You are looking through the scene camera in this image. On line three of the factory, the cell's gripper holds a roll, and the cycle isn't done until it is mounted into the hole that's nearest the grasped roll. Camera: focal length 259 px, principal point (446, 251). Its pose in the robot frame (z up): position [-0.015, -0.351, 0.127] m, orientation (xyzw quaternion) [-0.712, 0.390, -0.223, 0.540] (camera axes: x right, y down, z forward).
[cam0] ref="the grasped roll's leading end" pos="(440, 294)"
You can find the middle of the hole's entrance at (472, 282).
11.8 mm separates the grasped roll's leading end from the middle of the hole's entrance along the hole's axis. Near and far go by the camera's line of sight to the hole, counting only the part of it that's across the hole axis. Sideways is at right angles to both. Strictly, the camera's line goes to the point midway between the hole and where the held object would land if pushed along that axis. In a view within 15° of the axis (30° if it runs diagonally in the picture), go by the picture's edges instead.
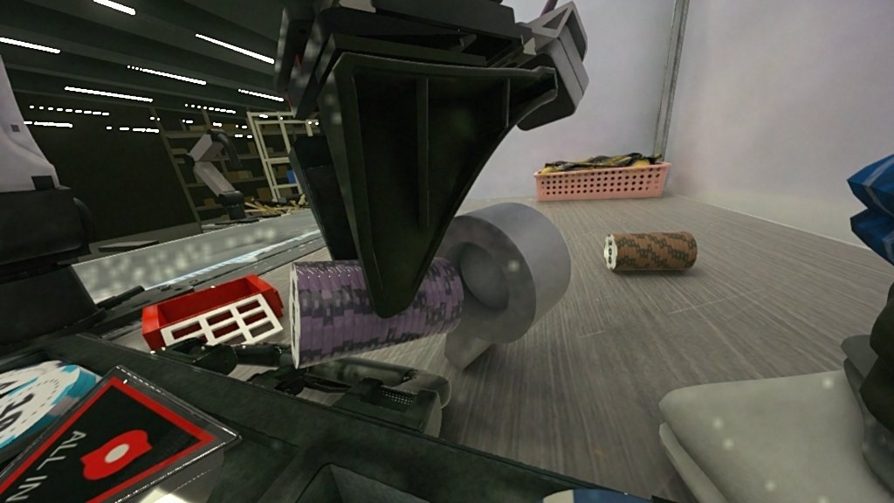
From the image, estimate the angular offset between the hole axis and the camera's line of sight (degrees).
48
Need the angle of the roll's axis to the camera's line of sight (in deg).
56
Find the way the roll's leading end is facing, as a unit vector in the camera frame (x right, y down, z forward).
[0.81, -0.01, 0.58]
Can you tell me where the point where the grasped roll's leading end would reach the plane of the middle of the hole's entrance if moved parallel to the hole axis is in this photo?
(455, 286)
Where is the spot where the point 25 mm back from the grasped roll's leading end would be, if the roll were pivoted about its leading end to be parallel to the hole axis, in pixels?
(401, 316)
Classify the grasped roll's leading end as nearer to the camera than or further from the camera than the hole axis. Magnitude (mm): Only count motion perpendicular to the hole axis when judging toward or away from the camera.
13.6 mm further
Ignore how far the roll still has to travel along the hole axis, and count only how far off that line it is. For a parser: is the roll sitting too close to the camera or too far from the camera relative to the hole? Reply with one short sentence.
It is too far from the camera.
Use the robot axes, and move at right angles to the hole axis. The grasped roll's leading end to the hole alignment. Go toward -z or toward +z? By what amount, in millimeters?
5.7 mm +z
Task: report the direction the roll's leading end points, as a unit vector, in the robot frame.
[0.92, -0.30, -0.26]
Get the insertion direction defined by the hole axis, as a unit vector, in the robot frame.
[0.99, -0.15, 0.00]
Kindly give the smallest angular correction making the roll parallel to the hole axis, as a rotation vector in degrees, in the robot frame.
[-2, -15, 9]
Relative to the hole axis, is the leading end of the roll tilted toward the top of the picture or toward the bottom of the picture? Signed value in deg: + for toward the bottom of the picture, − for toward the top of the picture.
17
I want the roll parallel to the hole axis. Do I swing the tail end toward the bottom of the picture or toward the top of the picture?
down
